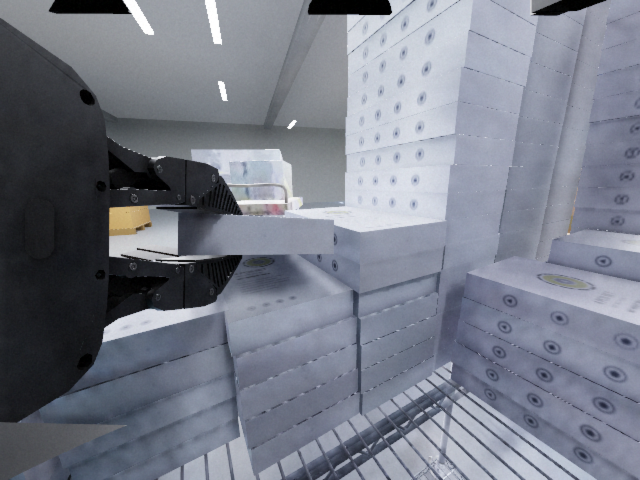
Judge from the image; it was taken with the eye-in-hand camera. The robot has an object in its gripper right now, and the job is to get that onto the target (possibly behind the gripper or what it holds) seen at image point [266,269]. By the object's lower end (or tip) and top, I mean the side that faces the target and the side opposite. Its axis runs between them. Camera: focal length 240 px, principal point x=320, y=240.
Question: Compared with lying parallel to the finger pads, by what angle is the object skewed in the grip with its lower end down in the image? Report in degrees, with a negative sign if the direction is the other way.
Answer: +90

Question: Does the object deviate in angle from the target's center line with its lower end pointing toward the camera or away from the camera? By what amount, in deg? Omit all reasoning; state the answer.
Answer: toward, 12°

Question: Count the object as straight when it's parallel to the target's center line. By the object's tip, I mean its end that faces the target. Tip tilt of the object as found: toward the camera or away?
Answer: As found, the tip is tilted 12° toward the camera.

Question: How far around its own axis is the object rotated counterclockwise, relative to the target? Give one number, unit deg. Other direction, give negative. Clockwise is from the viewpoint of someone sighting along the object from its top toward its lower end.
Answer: -7

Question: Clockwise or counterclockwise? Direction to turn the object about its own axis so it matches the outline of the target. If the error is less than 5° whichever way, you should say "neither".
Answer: counterclockwise

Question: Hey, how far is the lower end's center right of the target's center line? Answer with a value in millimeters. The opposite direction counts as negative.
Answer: -13.5

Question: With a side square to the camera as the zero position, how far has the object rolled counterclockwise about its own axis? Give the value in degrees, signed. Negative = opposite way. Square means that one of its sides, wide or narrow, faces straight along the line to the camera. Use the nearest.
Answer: +5

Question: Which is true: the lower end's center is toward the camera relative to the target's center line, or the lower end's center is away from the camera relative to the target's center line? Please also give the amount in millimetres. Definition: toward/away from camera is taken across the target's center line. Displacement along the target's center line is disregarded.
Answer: Hard to tell from this view: probably between 18.0 mm toward and 3.0 mm toward. I'd look again from closer, or from another side.

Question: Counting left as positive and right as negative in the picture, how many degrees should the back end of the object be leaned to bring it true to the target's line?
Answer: 5°

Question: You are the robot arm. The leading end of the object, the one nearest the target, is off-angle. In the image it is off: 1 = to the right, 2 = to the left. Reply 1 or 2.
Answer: 2
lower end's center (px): x=252, y=248
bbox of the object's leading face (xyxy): [177, 245, 333, 255]
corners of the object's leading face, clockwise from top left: x=177, y=255, x=204, y=245, x=283, y=246, x=333, y=253
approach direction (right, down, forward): [0.02, 0.97, 0.23]
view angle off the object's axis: 87°
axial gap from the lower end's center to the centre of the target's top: 27.7 mm
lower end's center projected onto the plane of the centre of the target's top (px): x=254, y=272
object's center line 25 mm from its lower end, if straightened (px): x=250, y=226
